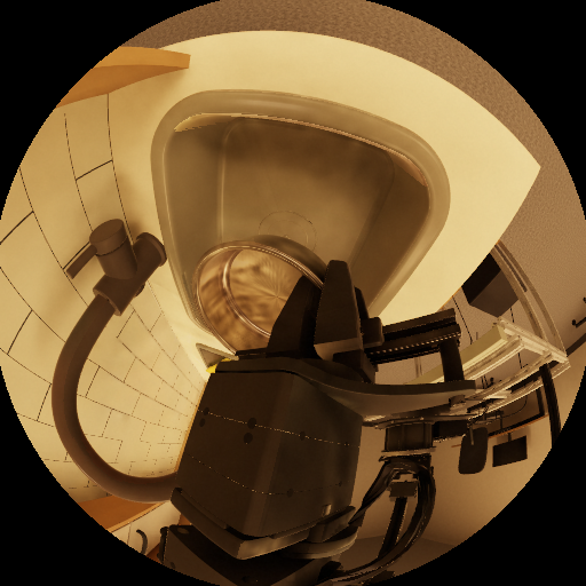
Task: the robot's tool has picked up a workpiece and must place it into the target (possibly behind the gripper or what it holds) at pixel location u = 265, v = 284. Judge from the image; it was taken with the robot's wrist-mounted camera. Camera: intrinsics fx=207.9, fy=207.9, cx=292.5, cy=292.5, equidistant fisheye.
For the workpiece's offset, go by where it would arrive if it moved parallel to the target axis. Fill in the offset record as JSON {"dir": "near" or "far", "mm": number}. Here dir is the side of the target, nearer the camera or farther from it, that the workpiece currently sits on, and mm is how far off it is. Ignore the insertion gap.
{"dir": "near", "mm": 7}
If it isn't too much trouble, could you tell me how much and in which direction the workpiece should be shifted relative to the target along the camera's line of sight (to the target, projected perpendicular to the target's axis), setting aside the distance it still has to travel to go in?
7 mm away from the camera
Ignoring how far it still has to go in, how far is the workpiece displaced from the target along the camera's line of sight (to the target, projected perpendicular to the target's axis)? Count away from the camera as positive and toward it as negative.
-7 mm
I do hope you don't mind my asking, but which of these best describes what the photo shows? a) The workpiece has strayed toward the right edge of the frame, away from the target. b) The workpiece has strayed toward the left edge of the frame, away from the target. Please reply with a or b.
a
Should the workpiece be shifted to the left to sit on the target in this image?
Yes
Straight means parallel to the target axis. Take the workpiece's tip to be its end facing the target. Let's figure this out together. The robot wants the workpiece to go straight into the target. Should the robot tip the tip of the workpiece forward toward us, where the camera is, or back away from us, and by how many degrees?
Forward toward us, 8 degrees.
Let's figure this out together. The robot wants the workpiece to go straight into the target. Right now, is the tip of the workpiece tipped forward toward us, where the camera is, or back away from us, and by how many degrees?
Back away from us, 8 degrees.
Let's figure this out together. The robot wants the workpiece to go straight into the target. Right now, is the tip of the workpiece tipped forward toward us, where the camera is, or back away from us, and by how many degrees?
Back away from us, 8 degrees.
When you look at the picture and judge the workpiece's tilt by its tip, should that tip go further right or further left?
The tip should go further left.
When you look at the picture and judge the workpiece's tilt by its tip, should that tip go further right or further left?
The tip should go further left.
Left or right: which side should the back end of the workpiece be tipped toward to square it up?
Right
